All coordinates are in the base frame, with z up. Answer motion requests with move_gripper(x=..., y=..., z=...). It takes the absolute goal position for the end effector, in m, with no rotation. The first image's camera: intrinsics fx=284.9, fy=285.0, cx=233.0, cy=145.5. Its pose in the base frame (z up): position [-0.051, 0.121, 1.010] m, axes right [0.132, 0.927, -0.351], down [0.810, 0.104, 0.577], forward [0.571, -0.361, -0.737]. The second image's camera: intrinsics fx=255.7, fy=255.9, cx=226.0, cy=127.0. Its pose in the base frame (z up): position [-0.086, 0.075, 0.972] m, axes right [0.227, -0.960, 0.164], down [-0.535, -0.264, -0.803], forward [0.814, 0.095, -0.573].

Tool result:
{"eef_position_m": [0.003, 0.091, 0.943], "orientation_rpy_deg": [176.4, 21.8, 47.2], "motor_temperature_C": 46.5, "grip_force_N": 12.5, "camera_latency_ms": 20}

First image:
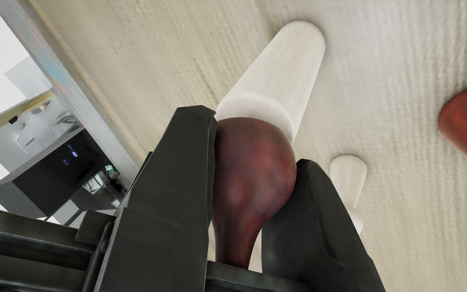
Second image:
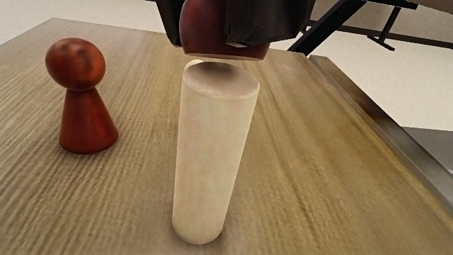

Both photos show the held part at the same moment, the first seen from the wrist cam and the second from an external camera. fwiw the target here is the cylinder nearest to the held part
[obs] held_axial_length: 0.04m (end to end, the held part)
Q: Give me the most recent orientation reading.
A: [176.4, 21.8, 47.2]
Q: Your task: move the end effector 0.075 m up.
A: move_gripper(x=0.003, y=0.091, z=1.018)
